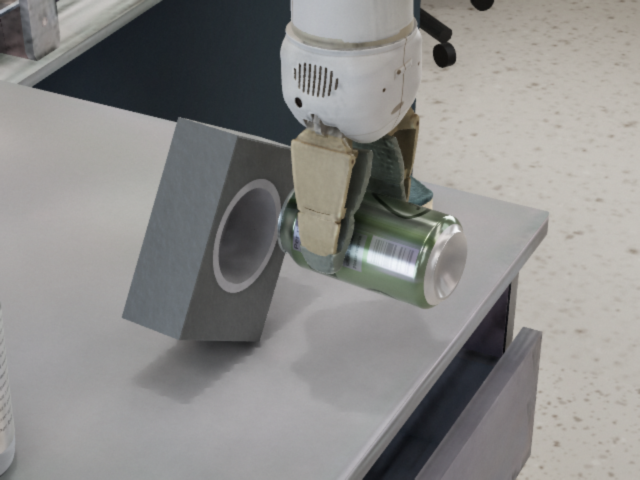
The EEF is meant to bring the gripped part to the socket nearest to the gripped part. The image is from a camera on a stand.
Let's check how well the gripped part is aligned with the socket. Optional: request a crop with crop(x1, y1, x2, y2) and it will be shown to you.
crop(140, 40, 490, 390)
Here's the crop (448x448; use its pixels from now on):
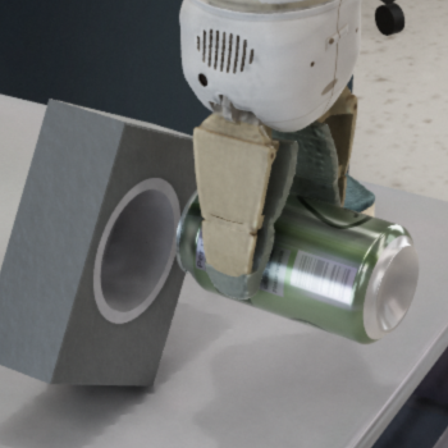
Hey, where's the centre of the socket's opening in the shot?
[138, 251]
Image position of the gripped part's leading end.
[201, 226]
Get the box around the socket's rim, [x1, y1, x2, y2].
[100, 189, 174, 312]
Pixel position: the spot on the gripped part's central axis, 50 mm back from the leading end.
[280, 252]
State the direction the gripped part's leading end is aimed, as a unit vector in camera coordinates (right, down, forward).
[-0.84, -0.28, 0.46]
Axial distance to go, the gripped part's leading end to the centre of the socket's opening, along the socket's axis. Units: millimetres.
32.0 mm
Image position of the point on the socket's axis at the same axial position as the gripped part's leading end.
[186, 267]
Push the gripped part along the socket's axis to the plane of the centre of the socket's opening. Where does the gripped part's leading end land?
[153, 210]
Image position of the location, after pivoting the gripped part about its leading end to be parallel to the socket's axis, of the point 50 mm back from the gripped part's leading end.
[280, 252]
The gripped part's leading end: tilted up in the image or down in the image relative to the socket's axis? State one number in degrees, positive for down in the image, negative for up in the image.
0
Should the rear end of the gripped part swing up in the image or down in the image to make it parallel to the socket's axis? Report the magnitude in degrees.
0°
